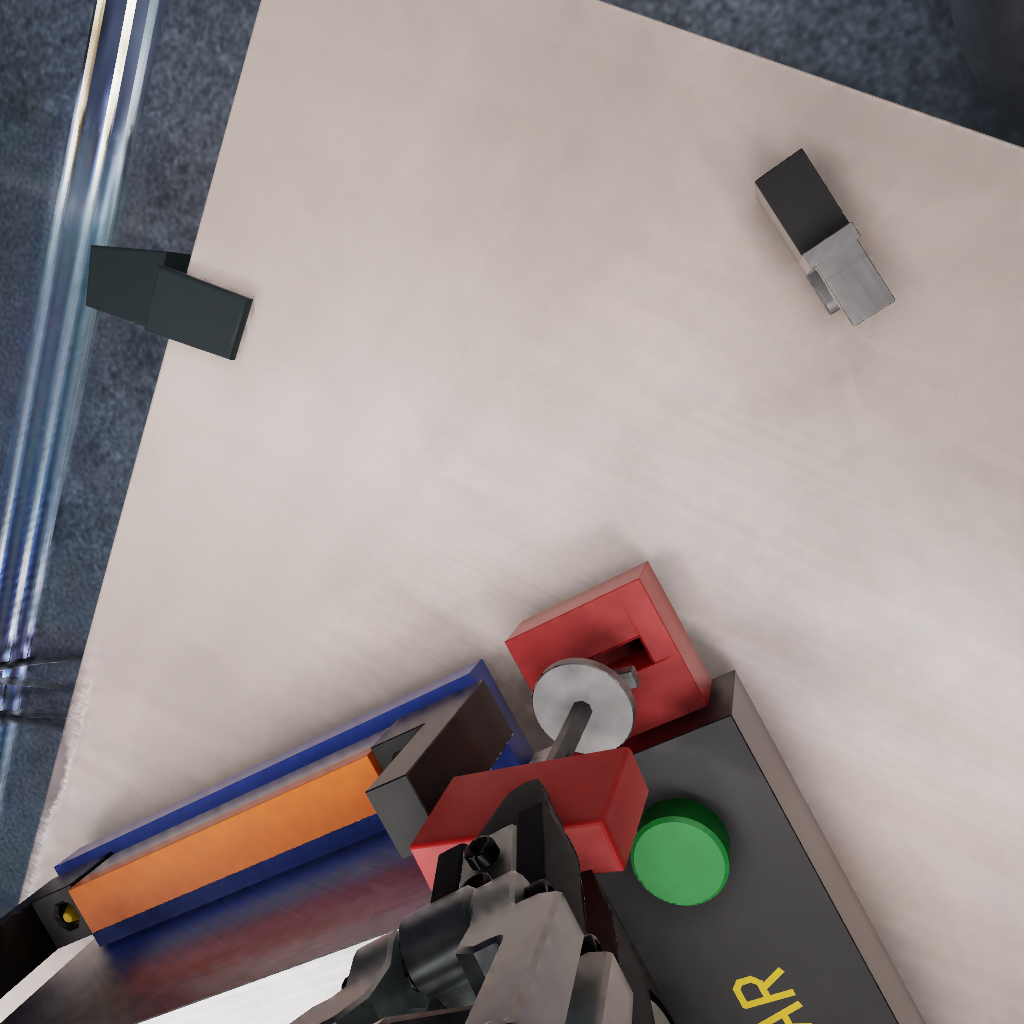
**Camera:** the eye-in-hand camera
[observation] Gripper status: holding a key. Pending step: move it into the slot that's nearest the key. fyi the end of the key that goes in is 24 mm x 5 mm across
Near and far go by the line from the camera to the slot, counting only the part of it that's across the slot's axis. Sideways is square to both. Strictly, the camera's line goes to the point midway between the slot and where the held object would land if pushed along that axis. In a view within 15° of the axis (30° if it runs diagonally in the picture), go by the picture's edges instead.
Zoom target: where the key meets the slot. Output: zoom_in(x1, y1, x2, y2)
zoom_in(450, 610, 710, 870)
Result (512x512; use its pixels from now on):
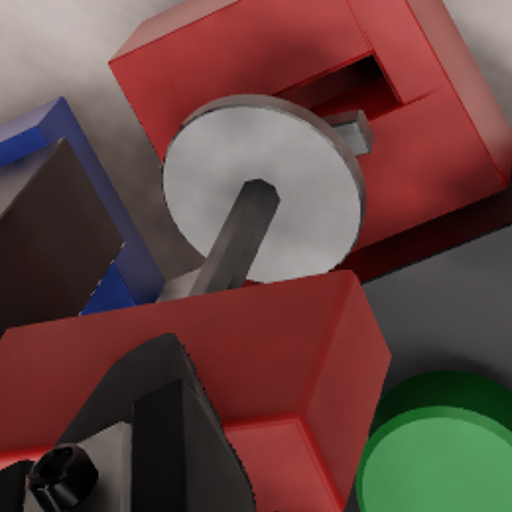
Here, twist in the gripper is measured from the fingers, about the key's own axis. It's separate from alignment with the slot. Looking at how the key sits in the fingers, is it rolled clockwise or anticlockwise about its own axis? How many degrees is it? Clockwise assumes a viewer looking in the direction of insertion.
Clockwise, 7°
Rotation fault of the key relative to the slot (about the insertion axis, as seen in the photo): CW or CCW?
CW
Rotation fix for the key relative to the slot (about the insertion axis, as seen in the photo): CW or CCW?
CCW
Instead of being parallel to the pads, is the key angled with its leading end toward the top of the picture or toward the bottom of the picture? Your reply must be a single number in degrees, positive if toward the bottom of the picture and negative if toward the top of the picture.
0
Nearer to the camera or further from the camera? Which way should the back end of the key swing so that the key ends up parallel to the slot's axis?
Nearer
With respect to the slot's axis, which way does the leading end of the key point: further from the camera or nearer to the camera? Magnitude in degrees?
Nearer, 10°
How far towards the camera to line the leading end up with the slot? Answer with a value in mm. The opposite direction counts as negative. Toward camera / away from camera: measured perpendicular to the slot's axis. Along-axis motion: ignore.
0.2
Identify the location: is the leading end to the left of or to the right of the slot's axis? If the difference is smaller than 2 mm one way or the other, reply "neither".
neither
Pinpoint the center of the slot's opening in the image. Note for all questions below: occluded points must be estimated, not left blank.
[298, 117]
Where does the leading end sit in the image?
[289, 135]
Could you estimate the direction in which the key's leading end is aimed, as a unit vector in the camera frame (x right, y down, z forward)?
[0.33, -0.35, 0.88]
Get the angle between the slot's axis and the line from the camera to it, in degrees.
23°
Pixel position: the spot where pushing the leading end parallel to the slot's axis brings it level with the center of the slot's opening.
[297, 118]
